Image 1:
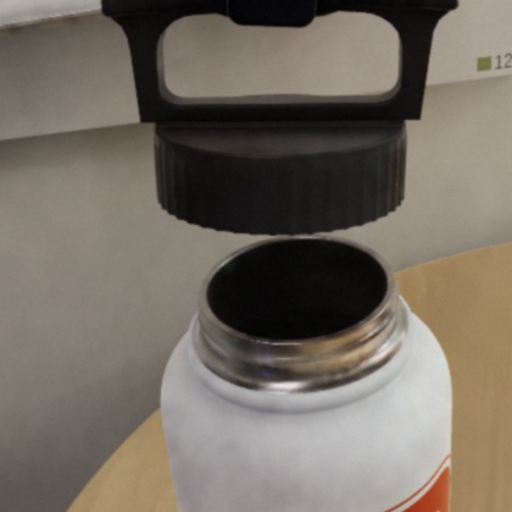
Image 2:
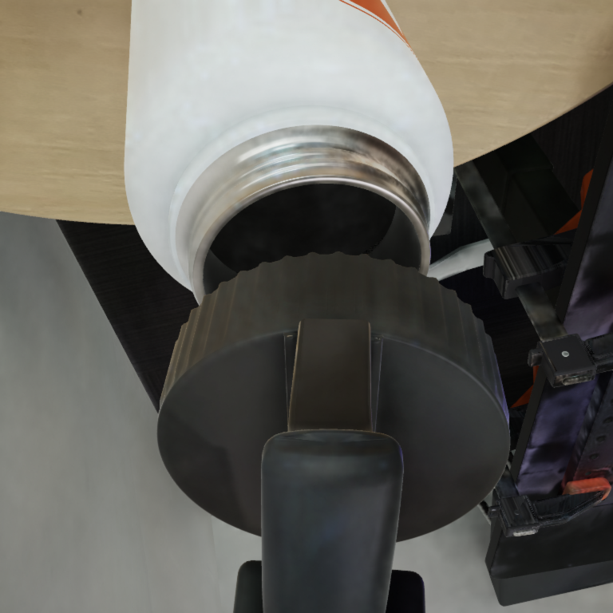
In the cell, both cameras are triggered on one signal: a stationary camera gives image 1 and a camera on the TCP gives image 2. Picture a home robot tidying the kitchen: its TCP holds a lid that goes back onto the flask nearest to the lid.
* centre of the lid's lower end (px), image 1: [280, 194]
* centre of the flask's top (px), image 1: [295, 284]
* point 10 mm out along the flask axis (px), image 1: [293, 255]
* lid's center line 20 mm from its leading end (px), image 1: [279, 123]
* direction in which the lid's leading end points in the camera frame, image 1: [0.02, 0.92, 0.39]
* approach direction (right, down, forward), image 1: [0.09, 0.82, 0.56]
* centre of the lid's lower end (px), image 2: [333, 378]
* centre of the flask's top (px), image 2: [314, 276]
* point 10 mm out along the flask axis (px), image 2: [320, 305]
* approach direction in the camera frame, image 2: [-0.15, -0.70, 0.70]
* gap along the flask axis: 30 mm
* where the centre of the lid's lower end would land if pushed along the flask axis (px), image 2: [311, 283]
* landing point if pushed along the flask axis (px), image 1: [288, 283]

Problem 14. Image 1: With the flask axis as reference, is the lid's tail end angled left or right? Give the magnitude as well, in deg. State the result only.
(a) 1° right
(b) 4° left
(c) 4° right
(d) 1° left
c

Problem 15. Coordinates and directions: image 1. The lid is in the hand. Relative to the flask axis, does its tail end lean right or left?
right

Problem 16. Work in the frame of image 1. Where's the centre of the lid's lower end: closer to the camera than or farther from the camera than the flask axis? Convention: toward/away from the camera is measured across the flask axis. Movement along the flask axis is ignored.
farther

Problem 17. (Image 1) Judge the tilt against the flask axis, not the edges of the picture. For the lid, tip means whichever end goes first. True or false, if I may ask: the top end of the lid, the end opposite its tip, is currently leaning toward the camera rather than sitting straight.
False

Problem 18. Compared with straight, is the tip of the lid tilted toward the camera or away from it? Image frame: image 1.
The tip is tilted 11° toward the camera.

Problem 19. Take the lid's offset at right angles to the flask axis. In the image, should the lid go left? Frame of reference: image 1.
No

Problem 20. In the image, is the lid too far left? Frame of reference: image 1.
Yes
